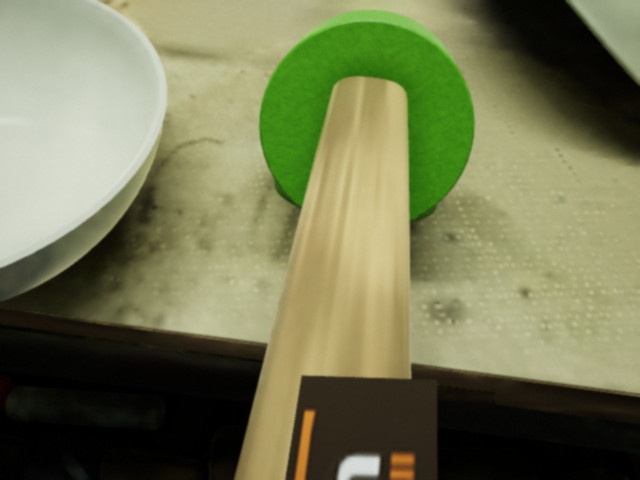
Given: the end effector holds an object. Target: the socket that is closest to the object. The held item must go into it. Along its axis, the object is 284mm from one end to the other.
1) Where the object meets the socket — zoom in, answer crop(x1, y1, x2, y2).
crop(240, 0, 530, 290)
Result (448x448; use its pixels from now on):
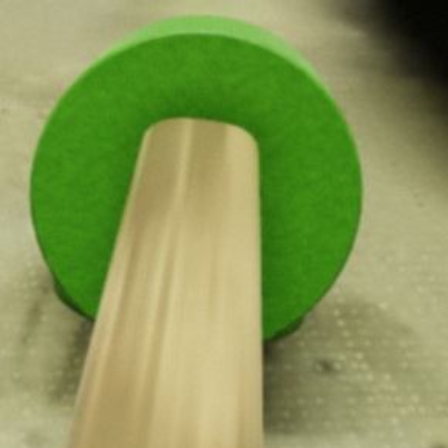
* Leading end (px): (198,160)
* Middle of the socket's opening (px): (193,204)
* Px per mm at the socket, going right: 5.2
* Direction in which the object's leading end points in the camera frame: [0.11, -0.54, 0.83]
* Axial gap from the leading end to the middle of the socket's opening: 4.5 mm
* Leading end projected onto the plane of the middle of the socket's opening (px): (199,154)
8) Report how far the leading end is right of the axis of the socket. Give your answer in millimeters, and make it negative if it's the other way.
+0.8
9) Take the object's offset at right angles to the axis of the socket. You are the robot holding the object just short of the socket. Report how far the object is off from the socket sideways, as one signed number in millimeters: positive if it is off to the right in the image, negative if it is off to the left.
+0.8 mm
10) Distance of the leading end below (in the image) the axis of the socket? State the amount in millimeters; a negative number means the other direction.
-9.6
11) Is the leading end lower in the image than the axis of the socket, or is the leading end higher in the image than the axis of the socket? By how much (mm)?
Higher, 9.6 mm
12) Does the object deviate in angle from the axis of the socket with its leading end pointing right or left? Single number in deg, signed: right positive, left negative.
+1
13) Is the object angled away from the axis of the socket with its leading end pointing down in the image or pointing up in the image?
Up
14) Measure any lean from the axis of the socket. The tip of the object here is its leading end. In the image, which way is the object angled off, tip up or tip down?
Tip up
